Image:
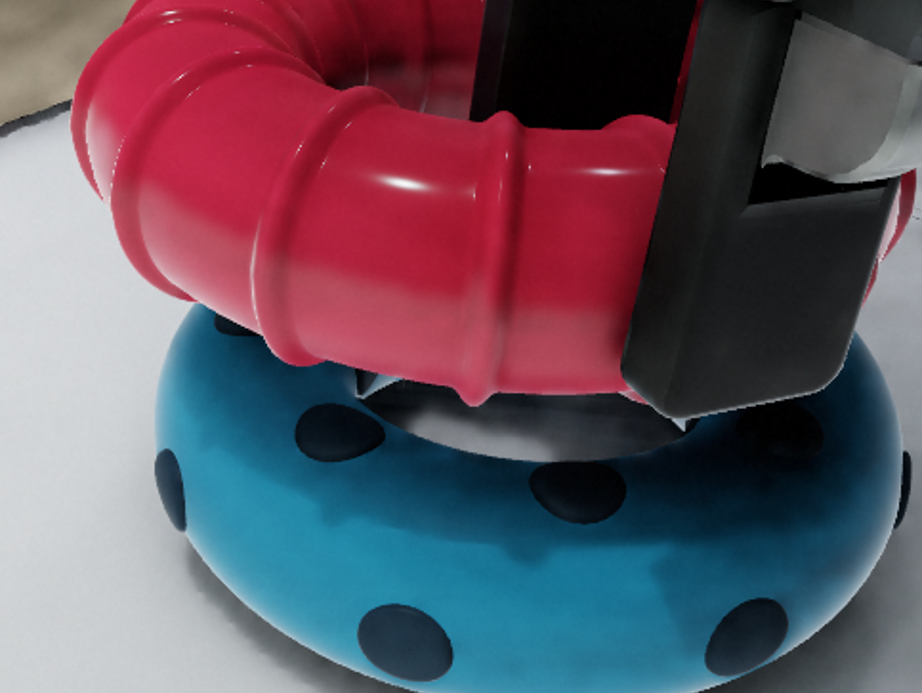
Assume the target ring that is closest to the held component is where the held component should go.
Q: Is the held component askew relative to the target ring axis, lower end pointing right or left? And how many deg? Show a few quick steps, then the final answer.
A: Lower end at (476, 242)
10 mm back along its center line: (485, 167)
If it were straight, that would be at (481, 168)
The difference has a component of 4.2 px right
At about 8.31 px/mm, that's 4.2 / 8.31 = 0.5 mm
Its rear end leans asin(0.5 / 10) = 3° that way, so its lower end points left
=> Left, 3°

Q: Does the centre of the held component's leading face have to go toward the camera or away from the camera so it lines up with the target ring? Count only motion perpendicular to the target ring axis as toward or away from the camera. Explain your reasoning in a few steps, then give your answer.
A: Lower end at (476, 242), target ring at (531, 308)
Gap along the axis ≈ 9.9 mm
Pushed straight on, it lands at (471, 311)
Its miss has a component of 7.3 px toward the camera
Scale that way ≈ 3.92 px/mm
Offset = 7.3 / 3.92 = 1.9 mm
=> Away

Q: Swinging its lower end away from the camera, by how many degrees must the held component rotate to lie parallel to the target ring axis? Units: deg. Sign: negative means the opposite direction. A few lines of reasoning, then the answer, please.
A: Lower end at (476, 242)
10 mm back along its center line: (485, 167)
If it were straight, that would be at (481, 168)
The difference has a component of 1.5 px away from the camera
At about 3.44 px/mm, that's 1.5 / 3.44 = 0.4 mm
Its rear end leans asin(0.4 / 10) = 2° that way, so its lower end points toward the camera
=> +2

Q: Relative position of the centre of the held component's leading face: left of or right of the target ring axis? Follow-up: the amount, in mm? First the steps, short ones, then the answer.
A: Lower end at (476, 242), target ring at (531, 308)
Gap along the axis ≈ 9.9 mm
Pushed straight on, it lands at (471, 311)
Its miss has a component of 58.7 px left
Scale that way ≈ 7.84 px/mm
Offset = 58.7 / 7.84 = 7.5 mm
=> Left, 7.5 mm
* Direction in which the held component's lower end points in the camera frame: [-0.09, 0.88, 0.46]
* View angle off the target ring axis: 60°
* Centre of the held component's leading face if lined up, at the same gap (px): (537, 240)
